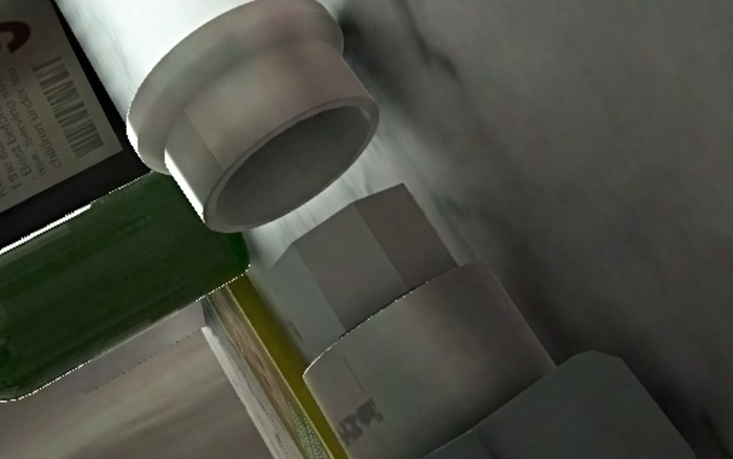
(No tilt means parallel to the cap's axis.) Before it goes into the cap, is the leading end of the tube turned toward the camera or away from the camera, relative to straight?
toward

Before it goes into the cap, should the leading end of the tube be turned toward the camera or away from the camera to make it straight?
away

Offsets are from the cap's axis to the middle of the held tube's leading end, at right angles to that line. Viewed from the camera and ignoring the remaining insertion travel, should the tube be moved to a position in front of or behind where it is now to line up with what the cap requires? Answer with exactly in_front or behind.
in_front

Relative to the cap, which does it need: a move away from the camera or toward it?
toward

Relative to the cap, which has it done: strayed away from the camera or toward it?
away

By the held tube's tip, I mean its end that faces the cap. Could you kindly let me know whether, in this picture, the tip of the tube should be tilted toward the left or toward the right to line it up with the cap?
The tip should be tilted toward the left.
